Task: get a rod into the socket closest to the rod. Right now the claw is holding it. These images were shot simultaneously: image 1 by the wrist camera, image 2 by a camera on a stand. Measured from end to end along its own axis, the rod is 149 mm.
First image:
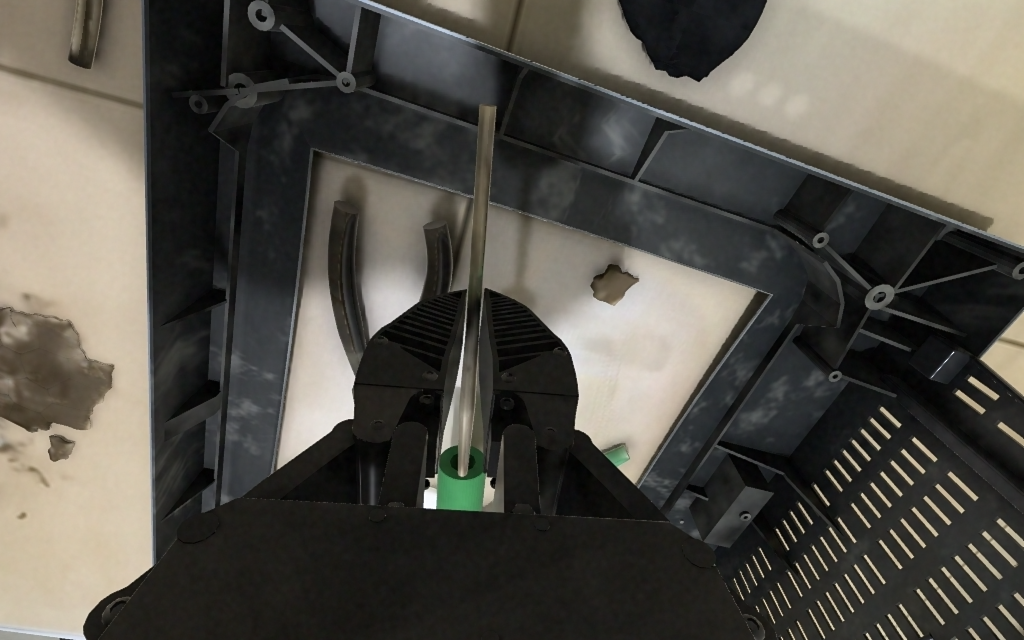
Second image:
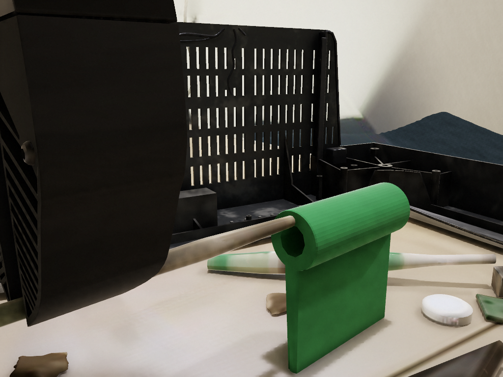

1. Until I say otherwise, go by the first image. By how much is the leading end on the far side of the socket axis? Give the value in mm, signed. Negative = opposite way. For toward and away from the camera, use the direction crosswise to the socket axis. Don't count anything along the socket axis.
-7

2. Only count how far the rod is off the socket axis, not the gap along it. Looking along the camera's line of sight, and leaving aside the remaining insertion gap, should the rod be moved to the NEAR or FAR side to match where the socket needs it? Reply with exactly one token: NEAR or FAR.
FAR

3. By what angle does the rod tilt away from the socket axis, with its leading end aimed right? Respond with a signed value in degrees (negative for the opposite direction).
0.4

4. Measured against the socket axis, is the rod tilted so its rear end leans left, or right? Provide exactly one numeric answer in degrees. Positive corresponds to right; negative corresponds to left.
-0.4
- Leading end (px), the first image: [462, 473]
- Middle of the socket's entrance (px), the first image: [462, 461]
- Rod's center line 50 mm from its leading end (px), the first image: [469, 379]
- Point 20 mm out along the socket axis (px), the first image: [465, 427]
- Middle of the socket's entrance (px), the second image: [292, 240]
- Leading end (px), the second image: [291, 221]
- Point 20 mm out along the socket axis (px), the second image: [249, 256]
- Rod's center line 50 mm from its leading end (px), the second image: [166, 261]
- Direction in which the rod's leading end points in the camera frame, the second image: [0.74, -0.17, 0.65]
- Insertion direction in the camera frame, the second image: [0.74, -0.17, 0.65]
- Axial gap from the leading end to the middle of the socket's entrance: 1 mm
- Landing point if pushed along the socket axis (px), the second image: [292, 220]
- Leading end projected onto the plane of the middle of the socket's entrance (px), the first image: [462, 474]

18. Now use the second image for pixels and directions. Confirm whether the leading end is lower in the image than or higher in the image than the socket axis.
Higher

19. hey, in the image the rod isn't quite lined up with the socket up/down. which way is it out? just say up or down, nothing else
up
